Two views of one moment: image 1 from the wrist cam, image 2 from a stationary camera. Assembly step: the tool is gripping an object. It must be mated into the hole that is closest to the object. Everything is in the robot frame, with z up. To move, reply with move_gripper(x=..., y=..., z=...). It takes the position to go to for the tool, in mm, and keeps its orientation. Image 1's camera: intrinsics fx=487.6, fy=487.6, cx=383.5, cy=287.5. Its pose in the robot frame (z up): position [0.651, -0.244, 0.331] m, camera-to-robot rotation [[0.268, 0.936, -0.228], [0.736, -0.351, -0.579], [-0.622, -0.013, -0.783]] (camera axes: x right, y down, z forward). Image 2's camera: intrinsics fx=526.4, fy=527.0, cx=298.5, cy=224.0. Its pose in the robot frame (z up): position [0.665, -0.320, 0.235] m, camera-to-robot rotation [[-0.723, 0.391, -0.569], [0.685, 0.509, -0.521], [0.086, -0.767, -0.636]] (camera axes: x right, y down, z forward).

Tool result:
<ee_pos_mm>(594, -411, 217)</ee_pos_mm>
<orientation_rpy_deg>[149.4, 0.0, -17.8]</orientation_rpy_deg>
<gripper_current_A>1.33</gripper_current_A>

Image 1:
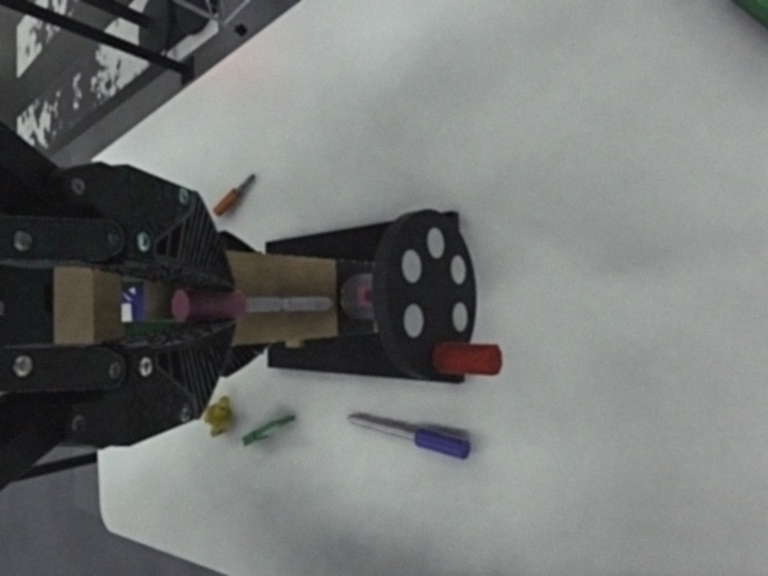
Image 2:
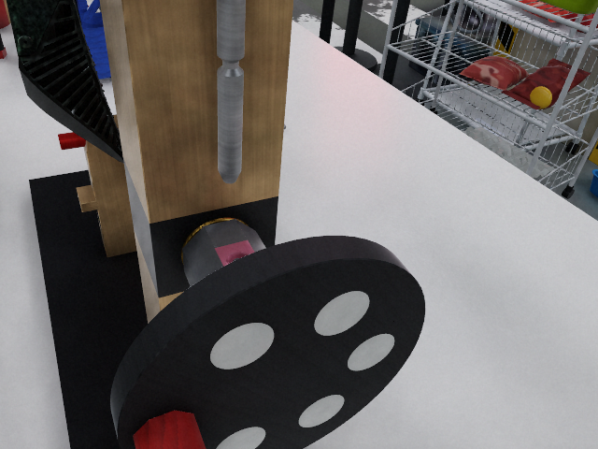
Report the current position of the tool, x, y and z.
(594, -411, 217)
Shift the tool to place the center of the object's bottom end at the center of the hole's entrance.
move_gripper(x=590, y=-410, z=186)
